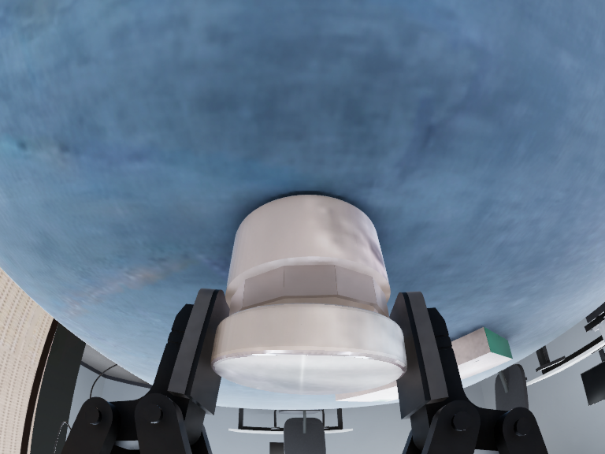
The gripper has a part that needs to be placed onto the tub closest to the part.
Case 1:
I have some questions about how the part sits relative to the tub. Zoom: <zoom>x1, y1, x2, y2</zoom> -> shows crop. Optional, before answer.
<zoom>210, 104, 560, 454</zoom>
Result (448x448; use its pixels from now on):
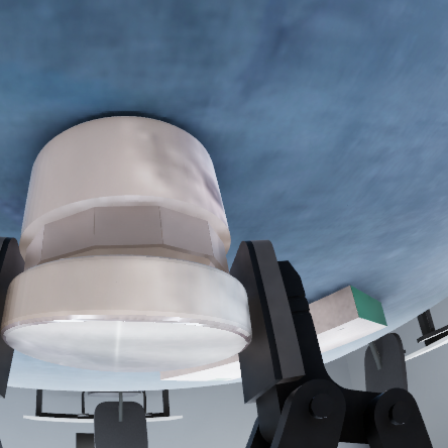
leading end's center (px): [126, 305]
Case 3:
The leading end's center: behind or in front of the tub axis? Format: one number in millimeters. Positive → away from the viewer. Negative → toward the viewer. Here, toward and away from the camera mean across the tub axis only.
-0.8
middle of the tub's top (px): [126, 291]
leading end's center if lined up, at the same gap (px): [127, 306]
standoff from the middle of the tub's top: 4.1 mm
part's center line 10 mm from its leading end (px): [125, 344]
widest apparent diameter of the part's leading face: 238 px
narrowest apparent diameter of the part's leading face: 83 px
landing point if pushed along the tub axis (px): [126, 290]
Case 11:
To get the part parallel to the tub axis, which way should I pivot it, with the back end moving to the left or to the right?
right
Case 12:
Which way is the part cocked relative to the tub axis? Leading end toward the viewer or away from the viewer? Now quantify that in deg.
0°
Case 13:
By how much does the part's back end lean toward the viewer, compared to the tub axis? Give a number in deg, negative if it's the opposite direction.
0
